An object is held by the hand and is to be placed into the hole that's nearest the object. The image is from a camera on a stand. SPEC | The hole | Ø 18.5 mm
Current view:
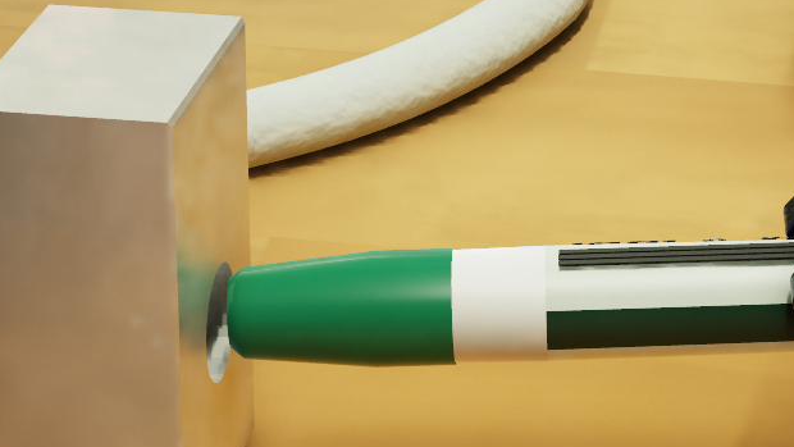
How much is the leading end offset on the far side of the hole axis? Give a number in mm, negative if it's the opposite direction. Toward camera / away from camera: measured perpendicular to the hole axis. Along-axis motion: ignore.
-1
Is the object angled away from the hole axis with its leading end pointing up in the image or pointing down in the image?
down
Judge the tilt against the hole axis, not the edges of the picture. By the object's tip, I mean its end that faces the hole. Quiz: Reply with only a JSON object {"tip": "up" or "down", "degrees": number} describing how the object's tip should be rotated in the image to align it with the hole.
{"tip": "up", "degrees": 6}
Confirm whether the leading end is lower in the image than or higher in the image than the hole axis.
higher
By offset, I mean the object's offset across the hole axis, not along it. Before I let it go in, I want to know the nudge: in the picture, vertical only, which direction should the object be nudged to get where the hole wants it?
Down
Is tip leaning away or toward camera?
toward
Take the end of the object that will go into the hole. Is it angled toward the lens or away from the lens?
Toward the lens
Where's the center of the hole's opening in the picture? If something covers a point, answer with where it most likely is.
(220, 322)
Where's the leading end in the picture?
(231, 313)
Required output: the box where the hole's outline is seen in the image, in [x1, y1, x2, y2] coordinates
[206, 261, 234, 382]
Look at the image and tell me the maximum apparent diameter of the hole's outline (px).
121 px
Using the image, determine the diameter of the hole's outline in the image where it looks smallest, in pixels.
27 px
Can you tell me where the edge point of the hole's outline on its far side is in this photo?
(234, 323)
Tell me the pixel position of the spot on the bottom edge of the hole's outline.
(216, 383)
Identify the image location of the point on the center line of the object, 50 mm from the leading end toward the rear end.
(560, 306)
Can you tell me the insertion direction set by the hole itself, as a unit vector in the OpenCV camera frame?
[-0.99, -0.07, 0.15]
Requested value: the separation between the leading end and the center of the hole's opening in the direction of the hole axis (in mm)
2 mm
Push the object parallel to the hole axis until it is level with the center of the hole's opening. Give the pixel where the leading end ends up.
(220, 312)
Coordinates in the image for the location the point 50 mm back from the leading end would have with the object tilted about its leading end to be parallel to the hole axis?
(557, 338)
